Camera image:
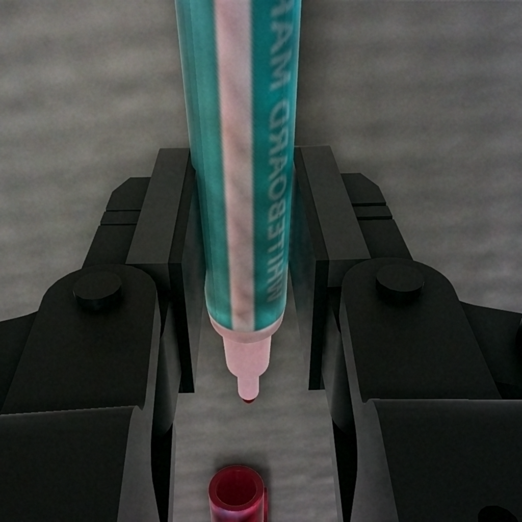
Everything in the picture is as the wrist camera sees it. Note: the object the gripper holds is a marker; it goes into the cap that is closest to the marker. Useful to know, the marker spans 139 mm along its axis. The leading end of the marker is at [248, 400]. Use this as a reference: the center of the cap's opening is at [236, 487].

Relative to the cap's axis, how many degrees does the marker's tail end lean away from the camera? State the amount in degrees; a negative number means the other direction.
-17

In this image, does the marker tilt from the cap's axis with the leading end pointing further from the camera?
Yes

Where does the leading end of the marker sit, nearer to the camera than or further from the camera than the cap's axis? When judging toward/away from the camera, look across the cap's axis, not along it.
Further

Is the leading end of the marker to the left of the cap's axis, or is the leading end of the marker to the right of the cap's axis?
Right

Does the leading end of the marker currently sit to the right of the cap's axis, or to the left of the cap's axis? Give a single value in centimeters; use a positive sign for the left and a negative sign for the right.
-0.4

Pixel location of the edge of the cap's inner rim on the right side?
[256, 485]

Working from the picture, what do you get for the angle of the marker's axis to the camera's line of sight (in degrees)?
29°

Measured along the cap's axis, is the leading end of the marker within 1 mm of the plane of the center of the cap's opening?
No

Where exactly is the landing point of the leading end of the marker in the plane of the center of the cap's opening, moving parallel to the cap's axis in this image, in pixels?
[250, 478]

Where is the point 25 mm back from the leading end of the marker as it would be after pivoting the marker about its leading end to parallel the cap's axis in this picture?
[246, 321]
